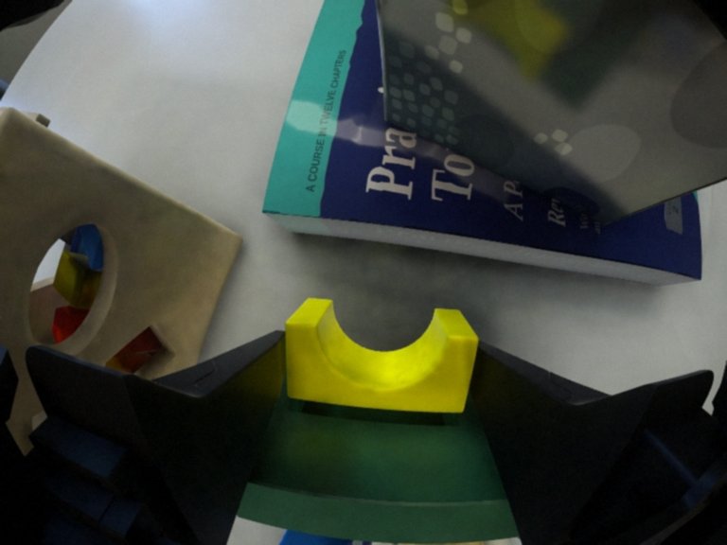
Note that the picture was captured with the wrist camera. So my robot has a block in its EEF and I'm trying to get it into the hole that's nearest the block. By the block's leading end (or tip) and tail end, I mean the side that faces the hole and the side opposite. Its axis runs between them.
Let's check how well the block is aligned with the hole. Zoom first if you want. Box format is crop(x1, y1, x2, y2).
crop(180, 215, 510, 545)
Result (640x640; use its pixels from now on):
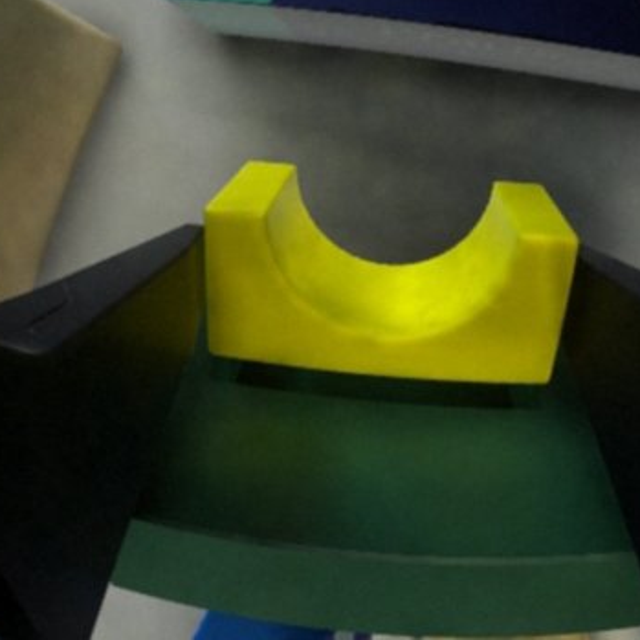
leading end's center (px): [381, 334]
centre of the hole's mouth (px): [379, 347]
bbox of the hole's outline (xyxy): [206, 287, 542, 409]
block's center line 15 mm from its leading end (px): [387, 264]
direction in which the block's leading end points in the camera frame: [-0.06, 0.98, 0.19]
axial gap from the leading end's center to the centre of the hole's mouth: 5.6 mm
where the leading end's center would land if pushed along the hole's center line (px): [379, 356]
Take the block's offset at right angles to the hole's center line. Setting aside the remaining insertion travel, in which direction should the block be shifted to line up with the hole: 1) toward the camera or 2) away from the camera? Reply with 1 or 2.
2
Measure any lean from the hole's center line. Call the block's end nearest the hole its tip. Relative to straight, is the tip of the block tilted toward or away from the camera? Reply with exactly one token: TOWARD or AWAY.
TOWARD
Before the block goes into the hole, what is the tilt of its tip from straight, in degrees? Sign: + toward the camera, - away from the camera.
+7°
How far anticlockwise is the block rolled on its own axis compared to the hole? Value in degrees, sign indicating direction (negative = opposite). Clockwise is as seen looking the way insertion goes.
0
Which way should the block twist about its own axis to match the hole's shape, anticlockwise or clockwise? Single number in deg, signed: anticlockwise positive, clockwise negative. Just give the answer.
0
